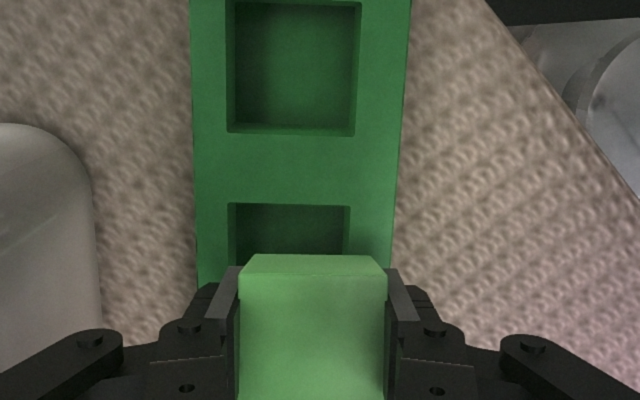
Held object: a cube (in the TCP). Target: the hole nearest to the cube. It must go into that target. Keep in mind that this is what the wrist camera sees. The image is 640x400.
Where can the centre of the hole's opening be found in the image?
(288, 261)
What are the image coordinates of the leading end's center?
(311, 312)
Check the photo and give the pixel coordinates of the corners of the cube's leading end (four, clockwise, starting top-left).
(253, 253), (371, 255), (369, 371), (252, 370)
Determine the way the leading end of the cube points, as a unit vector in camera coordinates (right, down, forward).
[-0.02, -0.03, 1.00]
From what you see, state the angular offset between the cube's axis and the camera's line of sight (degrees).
13
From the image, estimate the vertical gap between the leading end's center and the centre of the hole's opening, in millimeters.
9.1
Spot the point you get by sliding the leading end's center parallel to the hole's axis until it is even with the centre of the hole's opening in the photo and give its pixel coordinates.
(311, 299)
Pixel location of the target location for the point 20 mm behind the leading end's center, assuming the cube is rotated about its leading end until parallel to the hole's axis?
(312, 348)
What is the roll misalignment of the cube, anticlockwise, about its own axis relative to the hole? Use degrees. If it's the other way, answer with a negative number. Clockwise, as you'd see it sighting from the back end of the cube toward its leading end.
+1
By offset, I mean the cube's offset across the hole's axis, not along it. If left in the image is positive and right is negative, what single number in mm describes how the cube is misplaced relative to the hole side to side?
-7.7 mm
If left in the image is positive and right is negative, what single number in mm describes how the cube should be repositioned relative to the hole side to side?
+7.7 mm
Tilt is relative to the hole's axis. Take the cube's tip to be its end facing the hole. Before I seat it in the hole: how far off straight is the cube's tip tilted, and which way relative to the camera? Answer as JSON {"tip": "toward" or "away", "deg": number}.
{"tip": "away", "deg": 15}
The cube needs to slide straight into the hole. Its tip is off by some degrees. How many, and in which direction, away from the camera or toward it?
15 degrees, away from the camera.
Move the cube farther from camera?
No
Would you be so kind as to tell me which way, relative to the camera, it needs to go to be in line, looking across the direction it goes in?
Toward the camera
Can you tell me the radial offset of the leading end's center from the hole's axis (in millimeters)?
15.2
